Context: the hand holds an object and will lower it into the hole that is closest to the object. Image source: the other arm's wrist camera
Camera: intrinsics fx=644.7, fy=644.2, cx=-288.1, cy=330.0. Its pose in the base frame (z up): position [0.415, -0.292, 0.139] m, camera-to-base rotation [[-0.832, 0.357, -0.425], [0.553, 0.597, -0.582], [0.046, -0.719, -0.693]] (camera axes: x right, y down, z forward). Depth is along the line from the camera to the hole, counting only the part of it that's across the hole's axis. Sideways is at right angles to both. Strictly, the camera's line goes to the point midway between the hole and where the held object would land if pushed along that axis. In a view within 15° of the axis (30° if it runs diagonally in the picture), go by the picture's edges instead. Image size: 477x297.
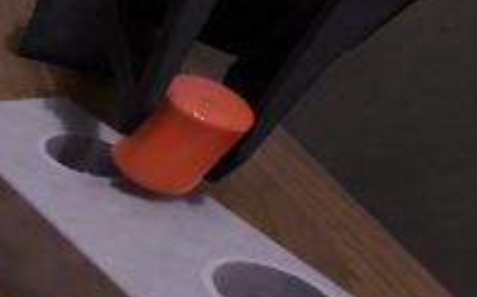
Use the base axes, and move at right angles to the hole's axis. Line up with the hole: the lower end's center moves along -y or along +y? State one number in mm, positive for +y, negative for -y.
-20

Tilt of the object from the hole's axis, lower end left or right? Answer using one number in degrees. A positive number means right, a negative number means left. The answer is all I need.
-11

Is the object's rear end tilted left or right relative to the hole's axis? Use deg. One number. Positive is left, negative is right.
-11

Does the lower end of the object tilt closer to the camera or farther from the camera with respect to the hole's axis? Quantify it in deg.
farther, 5 degrees

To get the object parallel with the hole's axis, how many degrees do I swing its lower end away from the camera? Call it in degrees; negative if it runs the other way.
-5

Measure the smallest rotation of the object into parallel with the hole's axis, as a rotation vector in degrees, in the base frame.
[12, -1, 0]

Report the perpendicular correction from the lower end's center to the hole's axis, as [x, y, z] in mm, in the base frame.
[0.4, -19.6, 0.0]

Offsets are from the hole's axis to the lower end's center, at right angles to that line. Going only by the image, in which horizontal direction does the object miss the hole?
Rightward

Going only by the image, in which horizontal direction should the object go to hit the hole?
Leftward

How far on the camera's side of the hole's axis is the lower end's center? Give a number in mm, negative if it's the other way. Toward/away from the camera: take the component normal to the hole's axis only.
6

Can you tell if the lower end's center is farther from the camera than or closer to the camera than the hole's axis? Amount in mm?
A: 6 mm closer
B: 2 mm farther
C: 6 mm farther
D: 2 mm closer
A
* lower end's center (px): (151, 166)
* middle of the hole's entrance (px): (89, 155)
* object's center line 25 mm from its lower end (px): (210, 100)
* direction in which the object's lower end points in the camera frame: [-0.15, 0.57, 0.81]
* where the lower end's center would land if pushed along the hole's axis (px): (143, 180)
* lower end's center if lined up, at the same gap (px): (97, 140)
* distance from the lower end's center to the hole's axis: 20 mm
